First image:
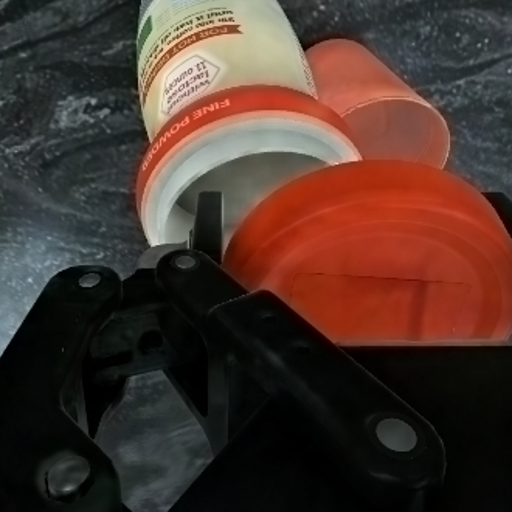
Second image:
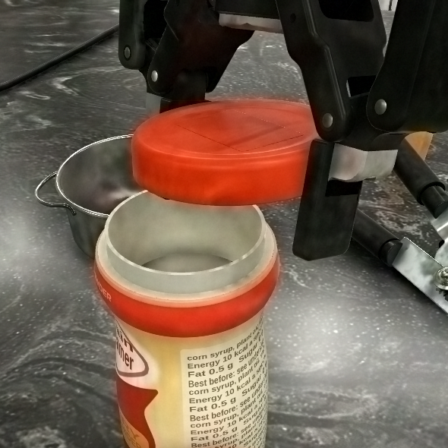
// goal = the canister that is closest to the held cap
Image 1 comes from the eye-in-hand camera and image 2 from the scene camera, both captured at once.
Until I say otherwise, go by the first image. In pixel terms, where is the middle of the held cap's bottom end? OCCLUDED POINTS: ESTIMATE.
(362, 279)
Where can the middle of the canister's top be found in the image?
(263, 231)
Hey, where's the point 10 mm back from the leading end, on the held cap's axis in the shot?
(370, 308)
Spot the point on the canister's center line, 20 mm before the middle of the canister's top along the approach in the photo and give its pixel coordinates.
(277, 281)
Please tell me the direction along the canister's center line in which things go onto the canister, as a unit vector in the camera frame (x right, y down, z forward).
[-0.17, -0.58, 0.79]
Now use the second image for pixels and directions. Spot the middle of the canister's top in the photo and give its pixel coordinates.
(184, 224)
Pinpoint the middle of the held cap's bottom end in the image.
(237, 165)
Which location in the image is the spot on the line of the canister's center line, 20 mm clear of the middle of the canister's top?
(183, 179)
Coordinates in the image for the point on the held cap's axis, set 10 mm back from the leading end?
(237, 137)
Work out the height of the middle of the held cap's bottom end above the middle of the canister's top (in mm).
31 mm
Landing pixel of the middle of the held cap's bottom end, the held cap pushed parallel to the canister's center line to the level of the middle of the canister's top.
(235, 237)
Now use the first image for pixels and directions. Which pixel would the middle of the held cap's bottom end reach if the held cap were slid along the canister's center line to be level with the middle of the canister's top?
(329, 202)
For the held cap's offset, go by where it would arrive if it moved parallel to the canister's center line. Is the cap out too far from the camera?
No
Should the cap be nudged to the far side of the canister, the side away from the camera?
Yes
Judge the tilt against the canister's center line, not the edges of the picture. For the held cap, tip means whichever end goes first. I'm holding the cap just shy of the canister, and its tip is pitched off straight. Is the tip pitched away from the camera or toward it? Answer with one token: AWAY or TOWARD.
AWAY
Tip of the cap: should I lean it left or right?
Left.
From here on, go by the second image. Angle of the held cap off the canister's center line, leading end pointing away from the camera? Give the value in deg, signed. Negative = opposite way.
-10
